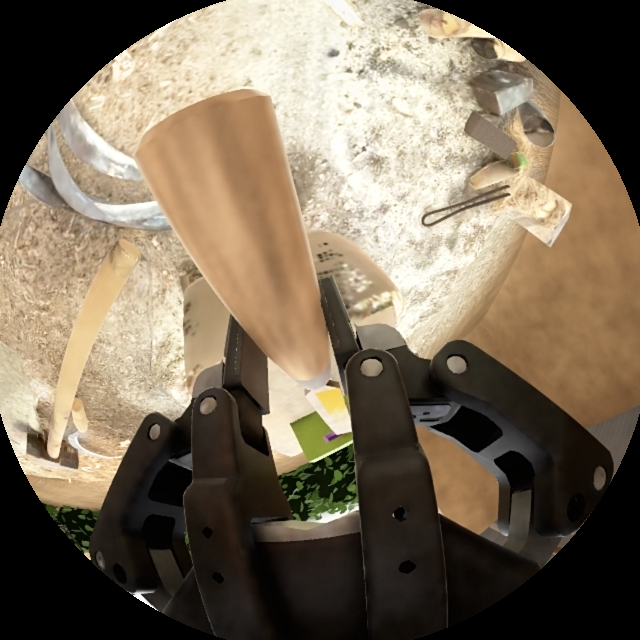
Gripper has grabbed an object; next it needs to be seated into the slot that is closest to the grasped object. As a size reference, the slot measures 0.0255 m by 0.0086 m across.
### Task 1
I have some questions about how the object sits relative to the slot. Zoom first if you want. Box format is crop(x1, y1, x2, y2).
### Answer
crop(270, 370, 370, 470)
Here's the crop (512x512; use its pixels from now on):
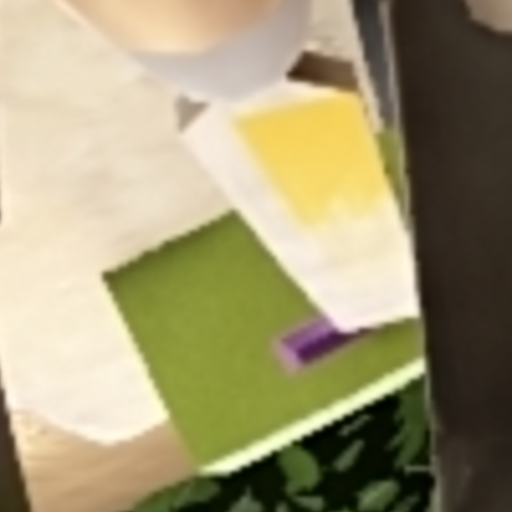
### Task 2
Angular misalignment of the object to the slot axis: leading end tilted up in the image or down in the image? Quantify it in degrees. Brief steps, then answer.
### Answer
Leading end at (382, 314)
50 mm back along its center line: (362, 278)
If it were straight, that would be at (368, 284)
The difference has a component of 5.9 px up in the image
At about 4.56 px/mm, that's 5.9 / 4.56 = 1.3 mm
Its rear end leans asin(1.3 / 50) = 1° that way, so its leading end points down in the image
Final answer: 1 deg down
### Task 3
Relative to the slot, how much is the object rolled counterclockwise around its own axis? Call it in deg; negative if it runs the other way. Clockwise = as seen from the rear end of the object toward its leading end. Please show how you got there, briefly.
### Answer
Across its leading end, its midline runs from (340, 323) to (423, 304)
Matched to the slot, that would run from (344, 334) to (419, 293)
So it's rolled about 16° clockwise
Final answer: -16
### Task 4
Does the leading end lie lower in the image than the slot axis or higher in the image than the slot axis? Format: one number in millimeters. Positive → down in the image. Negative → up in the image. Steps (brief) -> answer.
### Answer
Leading end at (382, 314), slot at (332, 331)
Gap along the axis ≈ 0.9 mm
Pushed straight in, it lands at (382, 314)
Its miss has a component of 14.2 px up in the image
Scale that way ≈ 3.83 px/mm
Offset = 14.2 / 3.83 = 3.7 mm
Final answer: -3.7
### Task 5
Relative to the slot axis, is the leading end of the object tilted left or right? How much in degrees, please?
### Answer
1 deg right
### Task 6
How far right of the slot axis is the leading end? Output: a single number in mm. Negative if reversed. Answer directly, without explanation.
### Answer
12.5
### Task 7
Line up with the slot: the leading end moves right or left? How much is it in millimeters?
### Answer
12.5 mm left
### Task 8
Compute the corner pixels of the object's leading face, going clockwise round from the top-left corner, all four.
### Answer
(338, 314), (421, 295), (425, 313), (342, 332)
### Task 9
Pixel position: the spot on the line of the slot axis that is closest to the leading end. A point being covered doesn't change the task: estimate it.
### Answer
(332, 330)
